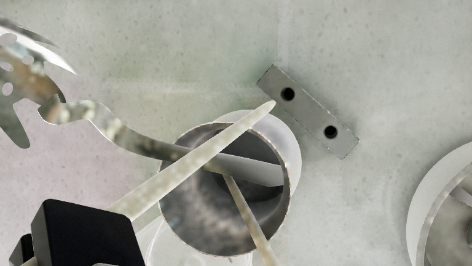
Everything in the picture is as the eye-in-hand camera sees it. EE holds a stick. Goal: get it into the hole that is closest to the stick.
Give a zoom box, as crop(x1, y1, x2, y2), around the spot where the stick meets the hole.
crop(220, 70, 320, 170)
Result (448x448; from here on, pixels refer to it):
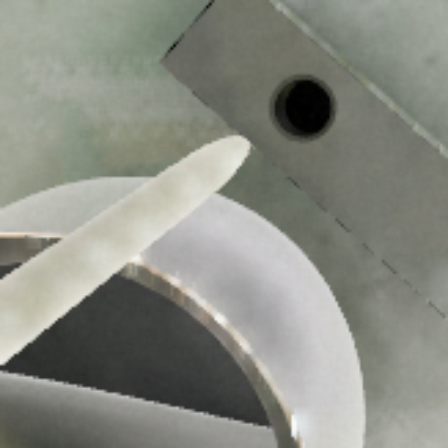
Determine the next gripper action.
Swing the stick's tail end 7.7° right and 7.4° toward the top of the picture, pivoting on its leading end. Shift the stick 1.6 mm right and 3.2 mm toward the top of the picture. Then slide it straight in.
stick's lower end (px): (240, 145)
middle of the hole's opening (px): (302, 108)
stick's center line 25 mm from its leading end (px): (195, 178)
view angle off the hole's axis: 3.3°
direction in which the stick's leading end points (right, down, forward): [0.28, -0.21, 0.94]
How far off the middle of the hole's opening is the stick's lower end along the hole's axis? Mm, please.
Unclear from nearly end-on: probably 85 to 129 mm. A look from the side would help.
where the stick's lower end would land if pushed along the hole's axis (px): (292, 127)
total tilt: 10.8°
